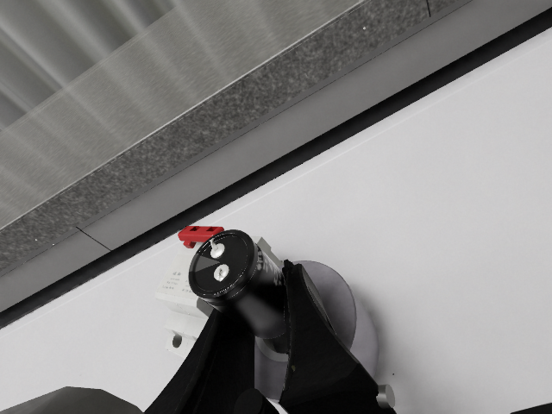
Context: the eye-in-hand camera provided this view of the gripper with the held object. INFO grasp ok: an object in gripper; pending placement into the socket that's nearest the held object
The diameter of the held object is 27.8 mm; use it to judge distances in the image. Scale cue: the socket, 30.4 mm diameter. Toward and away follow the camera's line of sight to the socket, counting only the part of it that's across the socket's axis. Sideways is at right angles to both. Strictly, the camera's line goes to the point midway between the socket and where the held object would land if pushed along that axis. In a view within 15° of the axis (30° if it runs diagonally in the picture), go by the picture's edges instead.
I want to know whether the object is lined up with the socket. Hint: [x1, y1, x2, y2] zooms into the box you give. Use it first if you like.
[170, 214, 370, 414]
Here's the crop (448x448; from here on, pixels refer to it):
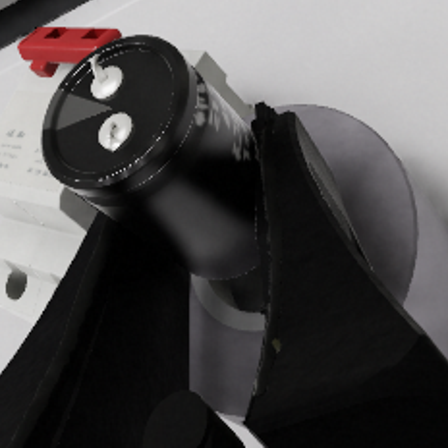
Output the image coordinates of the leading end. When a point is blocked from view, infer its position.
(230, 210)
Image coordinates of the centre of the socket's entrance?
(264, 239)
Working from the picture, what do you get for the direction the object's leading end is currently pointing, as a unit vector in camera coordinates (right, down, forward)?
[0.43, 0.59, 0.68]
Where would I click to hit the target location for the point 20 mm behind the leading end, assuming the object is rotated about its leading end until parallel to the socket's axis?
(177, 164)
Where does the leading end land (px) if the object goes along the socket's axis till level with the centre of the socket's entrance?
(271, 246)
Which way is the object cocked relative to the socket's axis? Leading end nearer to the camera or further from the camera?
Further
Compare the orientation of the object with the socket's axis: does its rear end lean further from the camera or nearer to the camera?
Nearer
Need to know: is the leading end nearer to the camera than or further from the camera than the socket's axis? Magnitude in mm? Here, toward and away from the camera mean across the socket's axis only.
Nearer, 2.4 mm
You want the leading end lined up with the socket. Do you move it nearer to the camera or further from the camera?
Further
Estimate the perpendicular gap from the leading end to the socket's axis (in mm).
2.4 mm
